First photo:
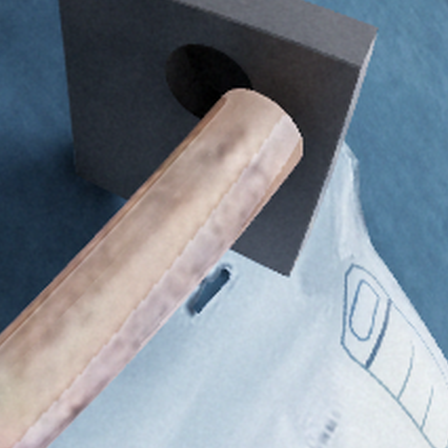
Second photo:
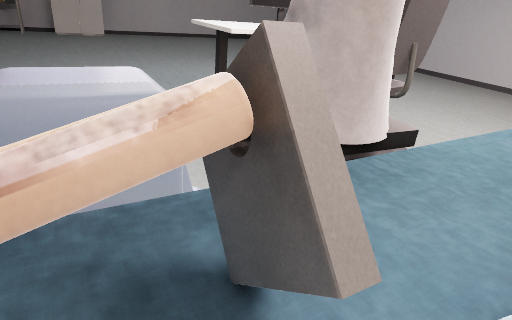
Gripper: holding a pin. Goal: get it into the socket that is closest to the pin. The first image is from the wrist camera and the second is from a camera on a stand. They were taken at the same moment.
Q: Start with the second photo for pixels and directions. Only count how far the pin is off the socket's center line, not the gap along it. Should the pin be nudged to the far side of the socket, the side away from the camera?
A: Yes

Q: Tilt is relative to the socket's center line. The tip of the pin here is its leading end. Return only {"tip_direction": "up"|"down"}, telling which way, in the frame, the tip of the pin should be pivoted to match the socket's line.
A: {"tip_direction": "down"}

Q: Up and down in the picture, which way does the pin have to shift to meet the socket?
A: Down

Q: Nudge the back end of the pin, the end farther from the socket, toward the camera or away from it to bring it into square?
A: Toward the camera
